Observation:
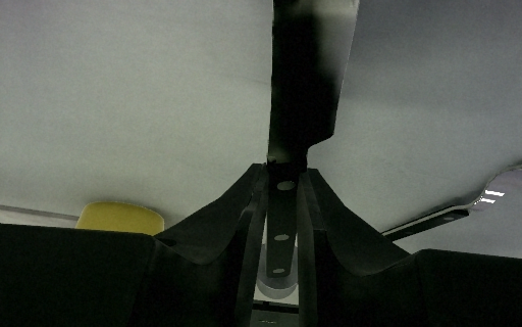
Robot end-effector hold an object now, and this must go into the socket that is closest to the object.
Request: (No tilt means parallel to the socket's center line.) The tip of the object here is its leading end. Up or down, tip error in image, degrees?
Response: Down 8.1°
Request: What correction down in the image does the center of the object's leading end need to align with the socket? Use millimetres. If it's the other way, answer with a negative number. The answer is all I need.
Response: -5.8
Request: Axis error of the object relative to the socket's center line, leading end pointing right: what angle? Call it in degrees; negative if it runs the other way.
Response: 0.1
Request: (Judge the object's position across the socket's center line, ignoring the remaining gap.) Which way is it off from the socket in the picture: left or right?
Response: Left
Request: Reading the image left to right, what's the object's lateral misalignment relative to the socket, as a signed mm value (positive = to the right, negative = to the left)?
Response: -1.2 mm
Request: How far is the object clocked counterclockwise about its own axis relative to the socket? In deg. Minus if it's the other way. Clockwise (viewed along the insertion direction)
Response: 10.8
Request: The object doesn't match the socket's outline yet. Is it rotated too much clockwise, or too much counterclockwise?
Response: It's rotated too much counterclockwise.
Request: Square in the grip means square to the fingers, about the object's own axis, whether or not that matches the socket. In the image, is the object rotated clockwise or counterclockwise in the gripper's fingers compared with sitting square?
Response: counterclockwise
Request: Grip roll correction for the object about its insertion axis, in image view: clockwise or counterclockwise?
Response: clockwise
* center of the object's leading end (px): [277, 273]
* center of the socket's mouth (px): [279, 264]
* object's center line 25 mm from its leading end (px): [278, 258]
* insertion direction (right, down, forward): [0.00, 0.41, 0.91]
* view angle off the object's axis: 17.7°
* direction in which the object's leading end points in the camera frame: [0.01, 0.53, 0.85]
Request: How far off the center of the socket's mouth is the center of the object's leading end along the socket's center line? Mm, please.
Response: Unclear from nearly end-on: roughly 0 to 22 mm. A look from the side would help.
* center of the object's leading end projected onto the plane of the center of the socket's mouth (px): [277, 274]
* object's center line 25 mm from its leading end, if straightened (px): [279, 265]
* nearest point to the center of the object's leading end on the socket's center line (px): [279, 263]
